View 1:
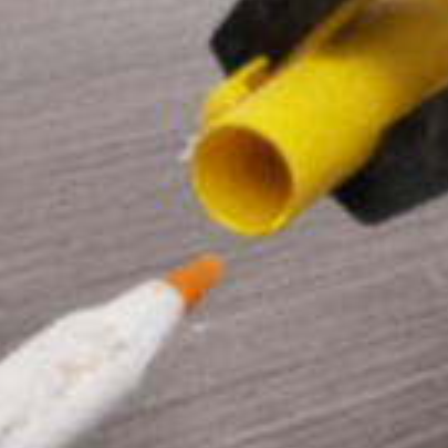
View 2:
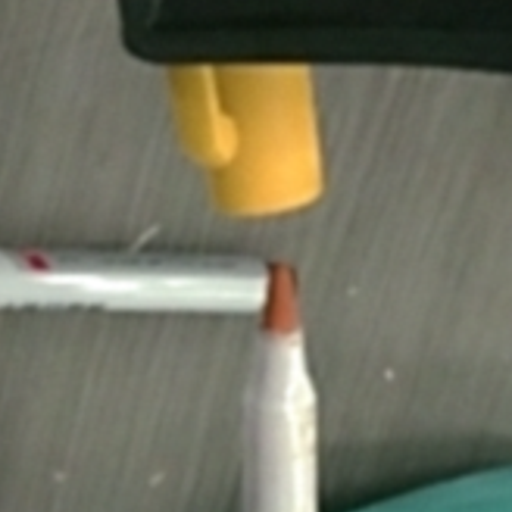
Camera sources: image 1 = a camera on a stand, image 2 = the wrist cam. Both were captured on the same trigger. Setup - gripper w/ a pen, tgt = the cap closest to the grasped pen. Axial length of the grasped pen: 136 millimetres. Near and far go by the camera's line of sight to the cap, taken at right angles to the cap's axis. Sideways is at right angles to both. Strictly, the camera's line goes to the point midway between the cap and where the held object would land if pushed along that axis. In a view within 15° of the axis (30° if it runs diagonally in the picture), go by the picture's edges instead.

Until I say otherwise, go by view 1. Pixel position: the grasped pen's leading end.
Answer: (216, 262)
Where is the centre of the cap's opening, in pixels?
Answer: (242, 179)
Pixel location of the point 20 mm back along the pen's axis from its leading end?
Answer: (61, 385)
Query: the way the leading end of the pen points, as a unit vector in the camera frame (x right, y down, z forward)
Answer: [0.48, -0.33, 0.81]
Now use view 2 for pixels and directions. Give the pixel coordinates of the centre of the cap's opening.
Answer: (267, 197)
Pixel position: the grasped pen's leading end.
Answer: (279, 262)
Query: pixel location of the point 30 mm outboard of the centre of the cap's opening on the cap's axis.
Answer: (306, 459)
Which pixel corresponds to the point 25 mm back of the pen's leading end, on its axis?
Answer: (279, 464)
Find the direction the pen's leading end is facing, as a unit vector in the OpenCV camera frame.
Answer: [0.00, -0.83, -0.56]
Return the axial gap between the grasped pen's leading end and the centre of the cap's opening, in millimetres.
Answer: 8 mm
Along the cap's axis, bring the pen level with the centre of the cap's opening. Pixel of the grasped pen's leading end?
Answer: (268, 185)
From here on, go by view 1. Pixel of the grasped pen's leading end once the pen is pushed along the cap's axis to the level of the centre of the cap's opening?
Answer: (264, 223)
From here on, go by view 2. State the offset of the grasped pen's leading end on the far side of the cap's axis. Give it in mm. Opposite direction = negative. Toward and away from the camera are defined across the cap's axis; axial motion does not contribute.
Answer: 4
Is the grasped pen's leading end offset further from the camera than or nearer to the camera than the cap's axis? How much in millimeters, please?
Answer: further, 4 mm
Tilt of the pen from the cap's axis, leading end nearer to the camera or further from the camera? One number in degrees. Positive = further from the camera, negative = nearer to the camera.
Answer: -2
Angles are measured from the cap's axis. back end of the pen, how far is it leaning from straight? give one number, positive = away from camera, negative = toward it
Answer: +2°
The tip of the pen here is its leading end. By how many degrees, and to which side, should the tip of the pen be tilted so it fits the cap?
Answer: 8° to the left
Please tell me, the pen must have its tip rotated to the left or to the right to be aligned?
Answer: To the left.
